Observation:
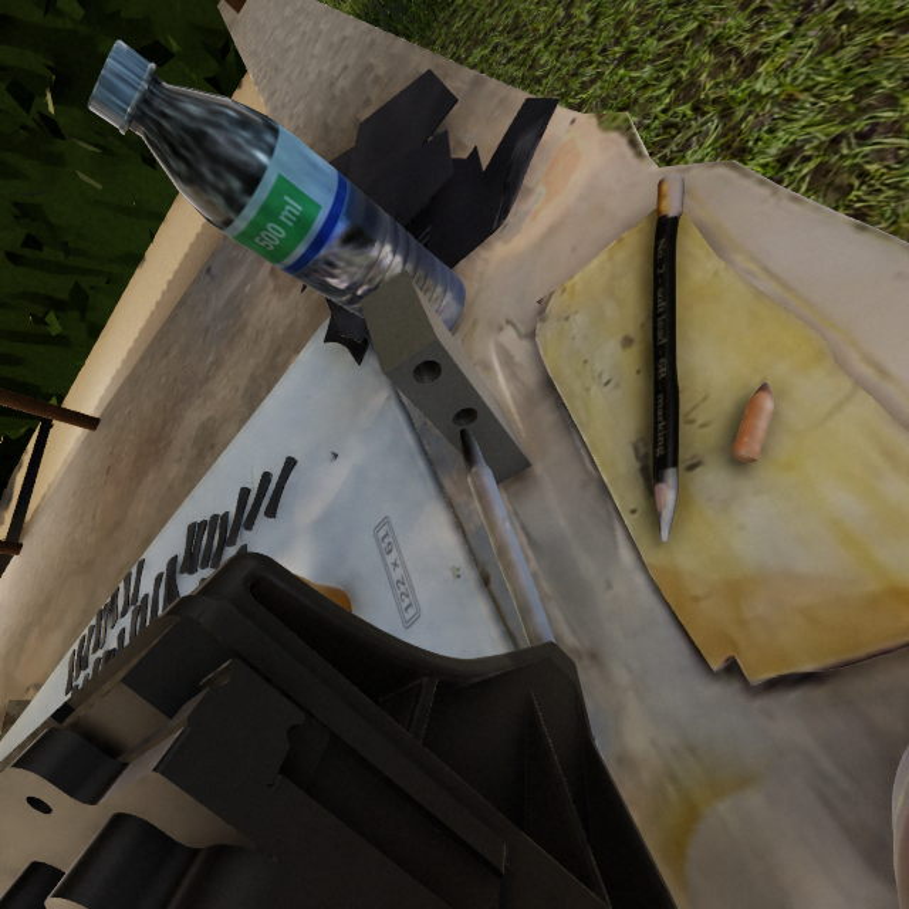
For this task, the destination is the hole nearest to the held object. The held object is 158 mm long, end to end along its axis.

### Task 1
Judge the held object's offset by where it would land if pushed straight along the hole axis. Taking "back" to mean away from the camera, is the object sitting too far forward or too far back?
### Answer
too far back

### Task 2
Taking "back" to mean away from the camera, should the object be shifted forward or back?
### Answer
forward

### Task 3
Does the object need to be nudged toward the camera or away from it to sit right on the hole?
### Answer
Toward it

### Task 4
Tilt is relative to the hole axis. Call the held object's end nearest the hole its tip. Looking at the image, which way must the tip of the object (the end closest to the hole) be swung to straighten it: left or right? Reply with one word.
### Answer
left

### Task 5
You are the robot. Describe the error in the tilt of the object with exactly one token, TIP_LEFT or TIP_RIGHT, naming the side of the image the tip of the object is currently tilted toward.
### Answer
TIP_RIGHT

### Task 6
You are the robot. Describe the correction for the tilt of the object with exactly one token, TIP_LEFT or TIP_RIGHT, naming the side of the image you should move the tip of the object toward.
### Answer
TIP_LEFT

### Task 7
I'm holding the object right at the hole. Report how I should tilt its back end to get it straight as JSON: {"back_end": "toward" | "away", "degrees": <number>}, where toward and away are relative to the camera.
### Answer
{"back_end": "toward", "degrees": 4}

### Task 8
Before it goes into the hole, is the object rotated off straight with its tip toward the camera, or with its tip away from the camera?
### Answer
It's rotated with its tip toward the camera.

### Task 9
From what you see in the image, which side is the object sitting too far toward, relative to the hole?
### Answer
The left

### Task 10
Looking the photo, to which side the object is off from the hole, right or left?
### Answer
Left

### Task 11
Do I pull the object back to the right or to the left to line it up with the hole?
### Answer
right
